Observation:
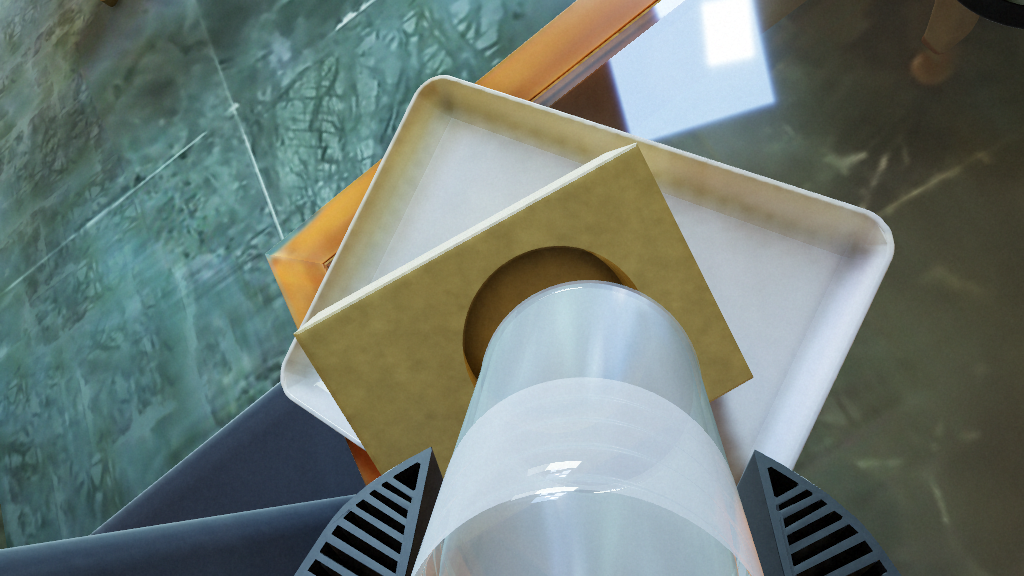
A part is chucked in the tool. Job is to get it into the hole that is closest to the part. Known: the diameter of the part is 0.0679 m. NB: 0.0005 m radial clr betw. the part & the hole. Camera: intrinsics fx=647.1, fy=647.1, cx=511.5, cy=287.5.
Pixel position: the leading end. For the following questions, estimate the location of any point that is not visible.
(588, 388)
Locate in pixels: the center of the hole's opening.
(558, 341)
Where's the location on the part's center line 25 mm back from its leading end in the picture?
(588, 415)
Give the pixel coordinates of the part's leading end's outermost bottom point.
(587, 491)
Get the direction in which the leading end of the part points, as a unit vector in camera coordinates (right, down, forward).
[0.12, -0.14, 0.98]
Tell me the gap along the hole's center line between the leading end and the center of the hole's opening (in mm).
35.1 mm
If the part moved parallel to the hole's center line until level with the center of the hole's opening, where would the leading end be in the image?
(567, 361)
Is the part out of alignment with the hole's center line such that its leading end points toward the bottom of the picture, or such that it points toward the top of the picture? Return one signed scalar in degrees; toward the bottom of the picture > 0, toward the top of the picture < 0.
-1
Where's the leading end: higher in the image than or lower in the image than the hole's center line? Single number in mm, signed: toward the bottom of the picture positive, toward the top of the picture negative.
+7.6
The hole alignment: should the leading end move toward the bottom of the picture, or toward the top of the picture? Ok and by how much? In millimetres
Up, 7.6 mm
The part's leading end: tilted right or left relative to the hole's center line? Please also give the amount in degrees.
Right, 13°
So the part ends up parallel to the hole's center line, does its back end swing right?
Yes
